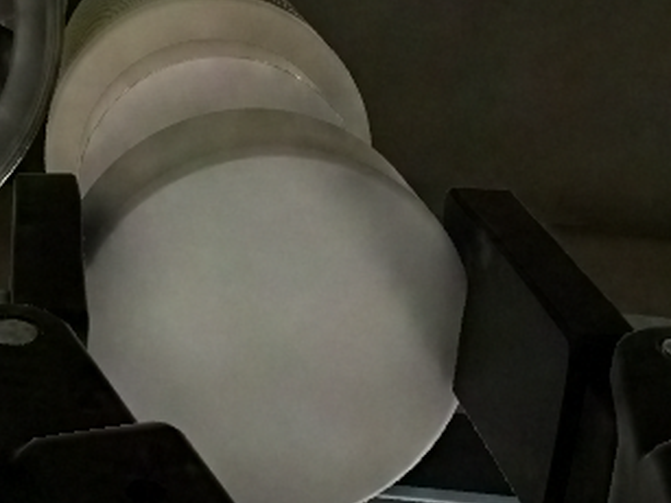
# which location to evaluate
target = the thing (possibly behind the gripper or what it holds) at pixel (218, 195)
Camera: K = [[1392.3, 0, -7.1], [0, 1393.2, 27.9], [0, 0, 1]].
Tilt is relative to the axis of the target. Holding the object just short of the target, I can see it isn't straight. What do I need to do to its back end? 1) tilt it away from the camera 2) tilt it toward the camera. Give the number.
2
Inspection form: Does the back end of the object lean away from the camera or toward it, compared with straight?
The back end leans 5° away from the camera.
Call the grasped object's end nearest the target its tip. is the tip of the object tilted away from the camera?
no
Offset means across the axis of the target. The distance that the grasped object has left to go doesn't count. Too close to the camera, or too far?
Too far.
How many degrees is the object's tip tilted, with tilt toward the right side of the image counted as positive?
-2°
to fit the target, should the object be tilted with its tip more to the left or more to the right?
right
